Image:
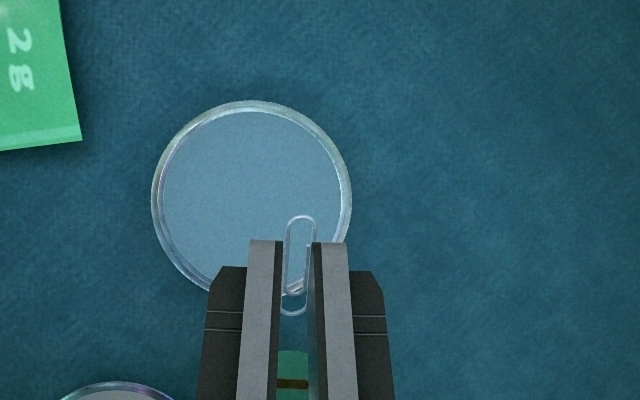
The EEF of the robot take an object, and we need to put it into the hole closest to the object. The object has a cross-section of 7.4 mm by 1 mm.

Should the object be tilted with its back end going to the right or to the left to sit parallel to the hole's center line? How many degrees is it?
Right, 1°
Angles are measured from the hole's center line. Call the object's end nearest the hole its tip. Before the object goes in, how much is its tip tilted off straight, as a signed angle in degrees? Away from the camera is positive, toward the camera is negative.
+2°
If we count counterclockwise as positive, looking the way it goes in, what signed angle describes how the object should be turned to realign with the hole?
-10°
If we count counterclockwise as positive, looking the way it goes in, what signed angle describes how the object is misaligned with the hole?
10°
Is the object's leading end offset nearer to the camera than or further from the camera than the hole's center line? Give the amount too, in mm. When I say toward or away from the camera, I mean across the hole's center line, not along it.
Nearer, 5.2 mm
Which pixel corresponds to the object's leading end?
(293, 315)
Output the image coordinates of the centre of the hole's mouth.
(290, 383)
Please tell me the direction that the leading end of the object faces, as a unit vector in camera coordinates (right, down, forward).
[-0.07, 0.80, 0.60]
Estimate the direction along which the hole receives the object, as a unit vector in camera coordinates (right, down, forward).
[-0.08, 0.82, 0.56]
